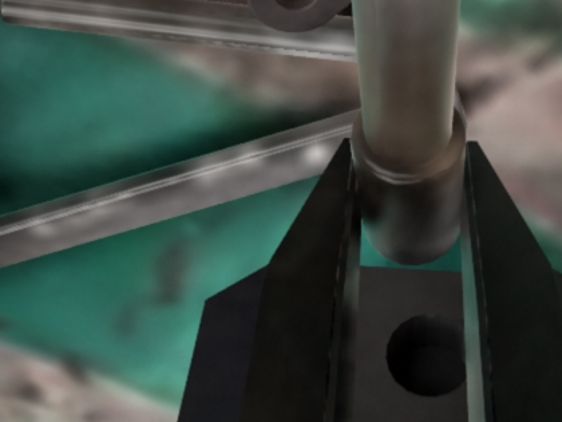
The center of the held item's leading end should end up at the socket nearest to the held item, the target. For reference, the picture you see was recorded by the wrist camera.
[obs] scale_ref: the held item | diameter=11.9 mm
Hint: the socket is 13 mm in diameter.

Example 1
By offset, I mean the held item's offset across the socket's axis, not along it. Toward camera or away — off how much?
2.3 mm away from the camera.

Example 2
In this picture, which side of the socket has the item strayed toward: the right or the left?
It has strayed toward the left.

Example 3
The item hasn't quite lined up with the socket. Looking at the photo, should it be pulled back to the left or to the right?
It should be pulled back to the right.

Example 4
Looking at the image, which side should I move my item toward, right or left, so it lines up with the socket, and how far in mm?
Right, 1.9 mm

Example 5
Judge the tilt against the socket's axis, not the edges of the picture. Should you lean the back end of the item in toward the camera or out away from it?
away
